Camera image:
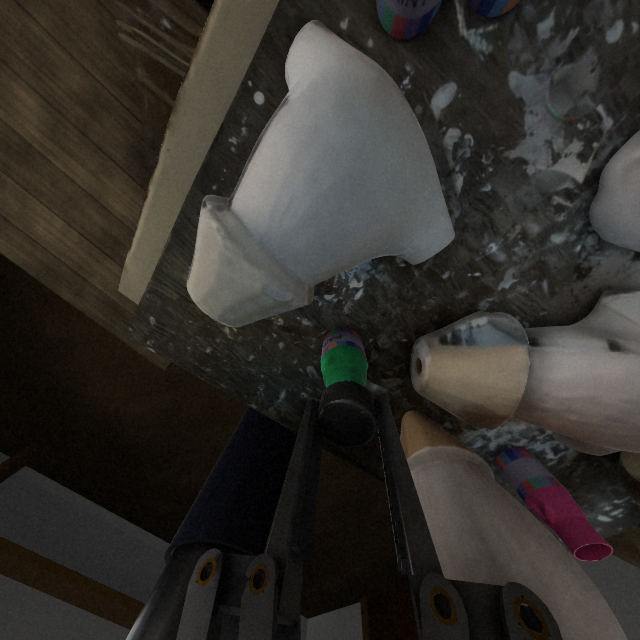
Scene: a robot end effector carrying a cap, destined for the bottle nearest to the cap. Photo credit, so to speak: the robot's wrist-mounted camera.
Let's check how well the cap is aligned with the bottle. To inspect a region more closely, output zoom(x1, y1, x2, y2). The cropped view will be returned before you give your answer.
zoom(300, 370, 400, 470)
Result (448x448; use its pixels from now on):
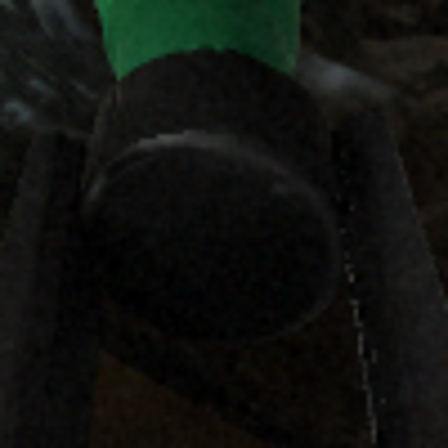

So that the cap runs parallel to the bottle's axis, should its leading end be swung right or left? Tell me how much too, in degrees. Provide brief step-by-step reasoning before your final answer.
Leading end at (212, 150)
10 mm back along its center line: (210, 203)
If it were straight, that would be at (217, 204)
The difference has a component of 6.7 px left
At about 7.41 px/mm, that's 6.7 / 7.41 = 0.9 mm
Its back end leans asin(0.9 / 10) = 5° that way, so its leading end points right
Answer: 5 degrees left
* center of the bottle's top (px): (207, 125)
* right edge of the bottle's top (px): (304, 122)
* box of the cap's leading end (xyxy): [93, 47, 337, 245]
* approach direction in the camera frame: [0.08, -0.33, 0.94]
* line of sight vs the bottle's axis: 41 degrees
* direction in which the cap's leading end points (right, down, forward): [0.17, -0.32, 0.93]
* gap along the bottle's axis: 2.6 mm
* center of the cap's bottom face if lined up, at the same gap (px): (208, 138)
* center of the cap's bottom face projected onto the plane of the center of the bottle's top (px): (211, 137)
